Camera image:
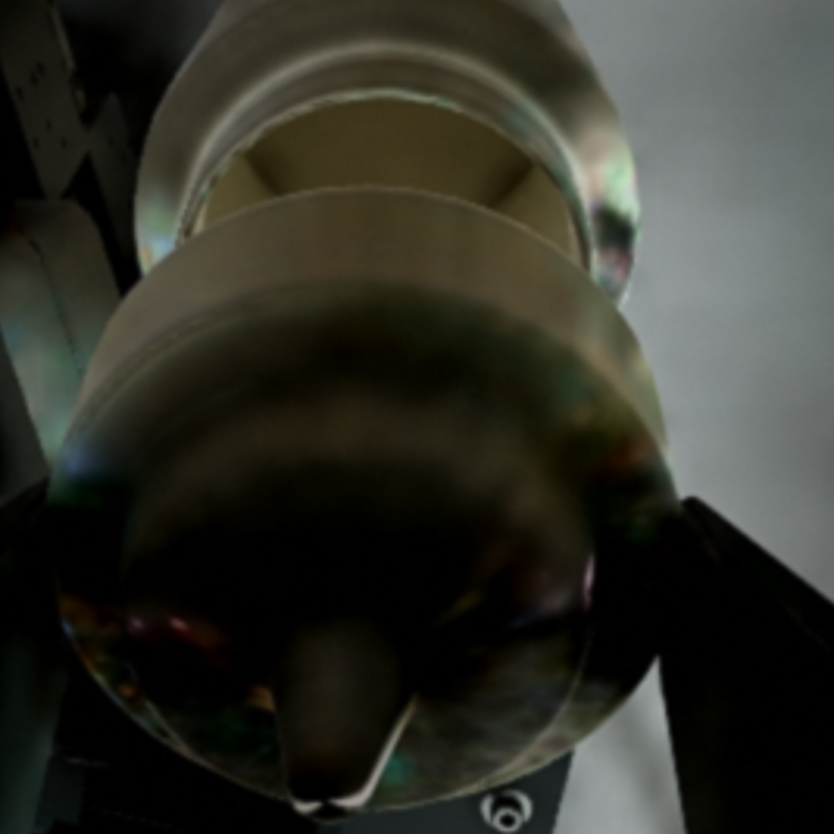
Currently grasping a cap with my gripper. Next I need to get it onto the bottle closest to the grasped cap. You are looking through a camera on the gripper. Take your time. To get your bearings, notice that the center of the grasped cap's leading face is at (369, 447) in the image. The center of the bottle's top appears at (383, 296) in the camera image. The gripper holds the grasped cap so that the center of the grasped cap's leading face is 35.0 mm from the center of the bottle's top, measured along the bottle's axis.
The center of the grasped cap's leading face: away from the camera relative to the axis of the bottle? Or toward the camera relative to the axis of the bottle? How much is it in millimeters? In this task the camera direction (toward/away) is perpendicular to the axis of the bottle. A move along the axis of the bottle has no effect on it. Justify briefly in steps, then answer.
Leading end at (369, 447), bottle at (383, 296)
Gap along the axis ≈ 35.0 mm
Pushed straight on, it lands at (375, 321)
Its miss has a component of 25.9 px away from the camera
Scale that way ≈ 7.53 px/mm
Offset = 25.9 / 7.53 = 3.4 mm
Answer: Away, 3.4 mm
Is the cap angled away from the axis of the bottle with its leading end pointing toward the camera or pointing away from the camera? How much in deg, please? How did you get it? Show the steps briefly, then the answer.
Leading end at (369, 447)
30 mm back along its center line: (355, 643)
If it were straight, that would be at (361, 608)
The difference has a component of 36.9 px away from the camera
At about 10.2 px/mm, that's 36.9 / 10.2 = 3.6 mm
Its rear end leans asin(3.6 / 30) = 7° that way, so its leading end points toward the camera
Answer: Toward, 7°
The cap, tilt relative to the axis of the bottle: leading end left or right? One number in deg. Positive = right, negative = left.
+1
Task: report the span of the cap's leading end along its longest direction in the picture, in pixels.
578 px
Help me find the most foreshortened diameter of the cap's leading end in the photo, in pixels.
485 px
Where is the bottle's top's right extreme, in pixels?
(599, 305)
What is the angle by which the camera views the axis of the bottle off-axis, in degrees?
21°
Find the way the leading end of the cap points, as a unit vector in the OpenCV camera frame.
[0.05, -0.46, 0.89]
